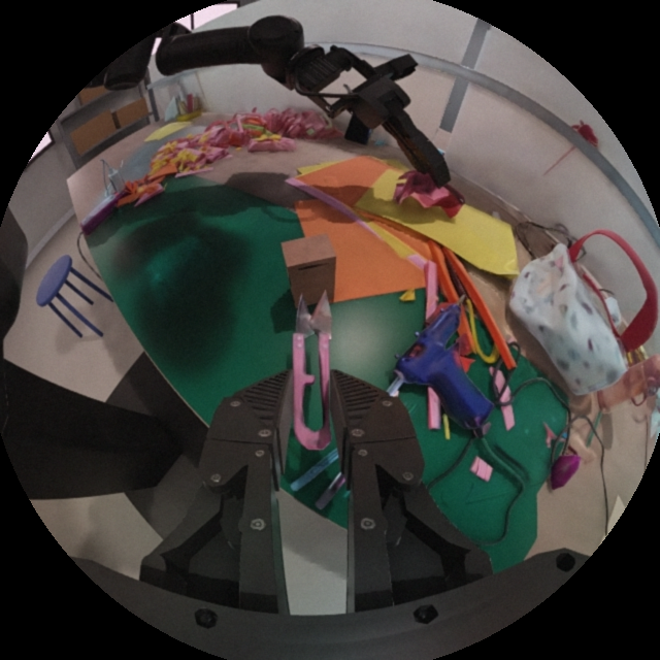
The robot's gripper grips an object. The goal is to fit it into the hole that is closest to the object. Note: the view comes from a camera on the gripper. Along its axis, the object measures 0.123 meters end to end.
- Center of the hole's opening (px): (313, 266)
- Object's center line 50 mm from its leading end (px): (314, 344)
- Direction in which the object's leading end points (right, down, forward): [-0.04, -0.85, 0.52]
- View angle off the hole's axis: 51 deg
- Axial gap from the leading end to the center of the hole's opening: 24.4 mm
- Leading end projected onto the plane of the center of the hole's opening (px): (307, 268)

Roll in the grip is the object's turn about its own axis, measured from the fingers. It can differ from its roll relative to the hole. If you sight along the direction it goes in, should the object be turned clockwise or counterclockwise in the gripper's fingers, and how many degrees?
Clockwise, 6 degrees

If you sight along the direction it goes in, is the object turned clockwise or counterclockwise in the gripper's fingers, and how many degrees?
Counterclockwise, 6 degrees

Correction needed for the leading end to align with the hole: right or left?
Right

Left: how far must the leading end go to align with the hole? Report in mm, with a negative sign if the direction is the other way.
-6.1

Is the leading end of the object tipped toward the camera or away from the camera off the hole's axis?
Away

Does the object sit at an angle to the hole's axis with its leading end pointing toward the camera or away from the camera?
Away

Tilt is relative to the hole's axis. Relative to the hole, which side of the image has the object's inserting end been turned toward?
Right

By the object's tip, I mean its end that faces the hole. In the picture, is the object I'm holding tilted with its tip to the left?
No
